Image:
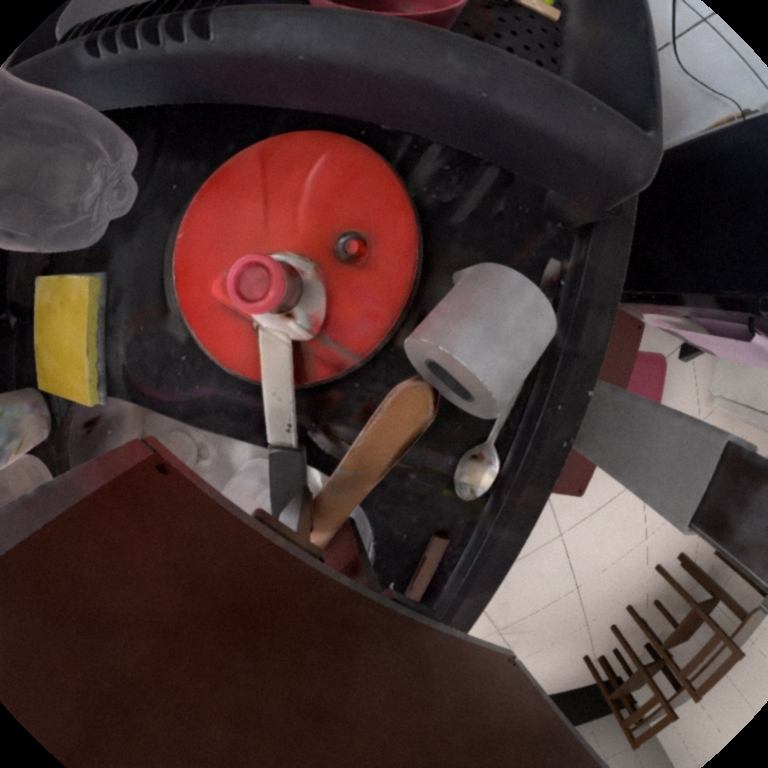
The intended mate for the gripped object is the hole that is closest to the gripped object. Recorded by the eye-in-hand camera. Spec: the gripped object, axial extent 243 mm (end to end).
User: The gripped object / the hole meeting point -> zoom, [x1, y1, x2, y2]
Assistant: [300, 290, 500, 490]
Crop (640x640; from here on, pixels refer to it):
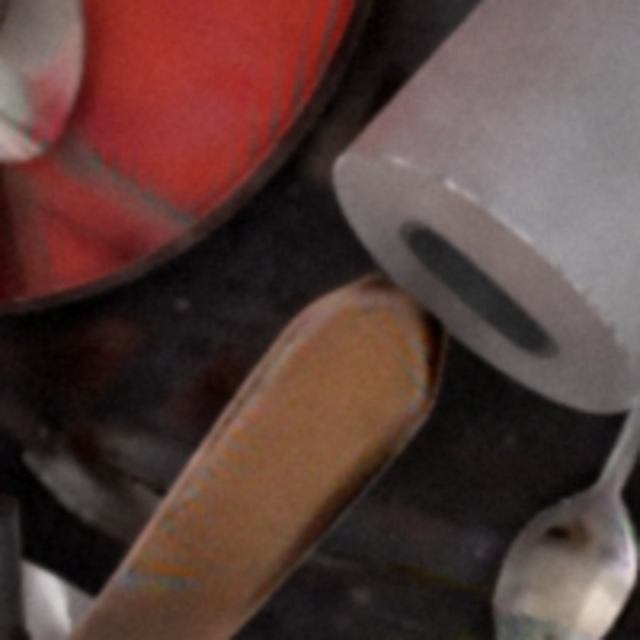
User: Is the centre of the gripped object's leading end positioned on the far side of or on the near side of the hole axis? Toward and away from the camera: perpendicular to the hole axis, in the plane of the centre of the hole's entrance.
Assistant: Far side
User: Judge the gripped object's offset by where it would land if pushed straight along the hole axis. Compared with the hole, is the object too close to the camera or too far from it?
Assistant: Too far
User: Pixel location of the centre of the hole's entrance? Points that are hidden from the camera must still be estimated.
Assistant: x=478, y=291
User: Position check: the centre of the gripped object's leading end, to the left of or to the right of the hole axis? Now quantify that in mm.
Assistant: 7.3 mm left
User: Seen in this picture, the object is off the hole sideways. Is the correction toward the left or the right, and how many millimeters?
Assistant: Toward the right, 7.3 mm
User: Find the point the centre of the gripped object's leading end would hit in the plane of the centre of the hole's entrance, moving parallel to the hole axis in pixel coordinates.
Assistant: x=431, y=278
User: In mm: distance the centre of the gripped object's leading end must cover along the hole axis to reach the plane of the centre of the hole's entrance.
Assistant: 5.6 mm
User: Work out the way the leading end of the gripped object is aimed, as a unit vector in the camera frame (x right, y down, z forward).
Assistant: [0.61, -0.76, 0.20]
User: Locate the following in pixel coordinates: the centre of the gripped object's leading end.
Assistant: x=410, y=302
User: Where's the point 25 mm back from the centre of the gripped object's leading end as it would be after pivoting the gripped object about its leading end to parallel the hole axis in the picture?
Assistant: x=314, y=414
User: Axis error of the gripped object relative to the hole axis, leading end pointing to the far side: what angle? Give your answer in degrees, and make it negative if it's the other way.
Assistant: 1
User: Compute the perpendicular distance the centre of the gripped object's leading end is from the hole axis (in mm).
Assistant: 13.3
